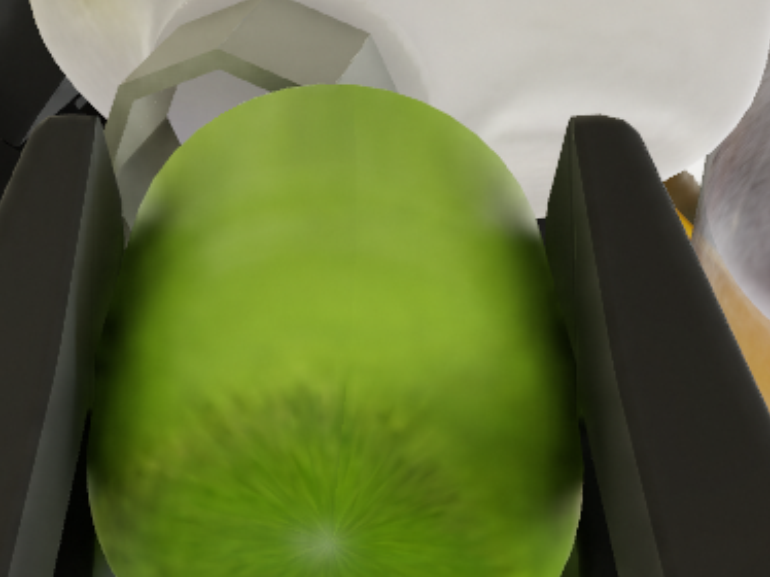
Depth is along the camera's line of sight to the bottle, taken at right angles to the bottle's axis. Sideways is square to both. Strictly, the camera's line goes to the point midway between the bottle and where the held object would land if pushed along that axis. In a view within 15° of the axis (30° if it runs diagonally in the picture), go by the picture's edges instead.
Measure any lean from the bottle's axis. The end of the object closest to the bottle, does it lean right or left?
It leans left.
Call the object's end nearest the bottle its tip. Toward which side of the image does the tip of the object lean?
Left
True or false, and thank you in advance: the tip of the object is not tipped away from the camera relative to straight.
False
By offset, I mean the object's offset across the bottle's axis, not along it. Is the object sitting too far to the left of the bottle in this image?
No
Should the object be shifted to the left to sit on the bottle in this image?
Yes
